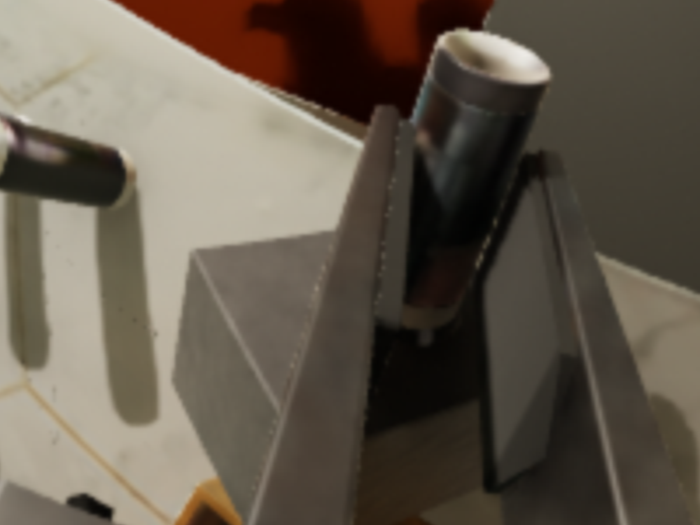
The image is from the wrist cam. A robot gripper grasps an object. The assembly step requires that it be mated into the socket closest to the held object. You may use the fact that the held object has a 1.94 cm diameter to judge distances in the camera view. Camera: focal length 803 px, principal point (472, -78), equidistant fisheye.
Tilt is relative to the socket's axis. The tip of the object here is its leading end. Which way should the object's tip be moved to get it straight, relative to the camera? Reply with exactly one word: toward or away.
away
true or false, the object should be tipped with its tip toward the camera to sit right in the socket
false
